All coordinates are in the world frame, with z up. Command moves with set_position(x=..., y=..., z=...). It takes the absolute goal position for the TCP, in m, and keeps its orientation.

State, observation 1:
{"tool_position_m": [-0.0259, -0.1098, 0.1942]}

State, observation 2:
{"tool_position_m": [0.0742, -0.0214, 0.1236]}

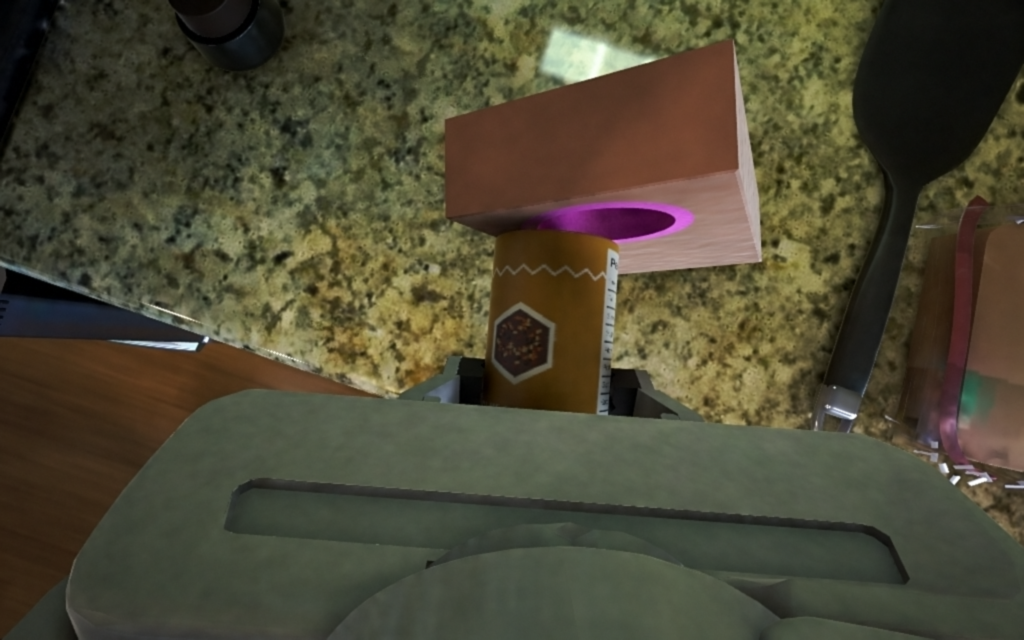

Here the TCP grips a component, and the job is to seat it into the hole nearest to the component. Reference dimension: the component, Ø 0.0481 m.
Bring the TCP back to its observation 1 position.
set_position(x=-0.0259, y=-0.1098, z=0.1942)
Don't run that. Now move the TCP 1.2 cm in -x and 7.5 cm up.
set_position(x=0.0622, y=-0.0214, z=0.1986)
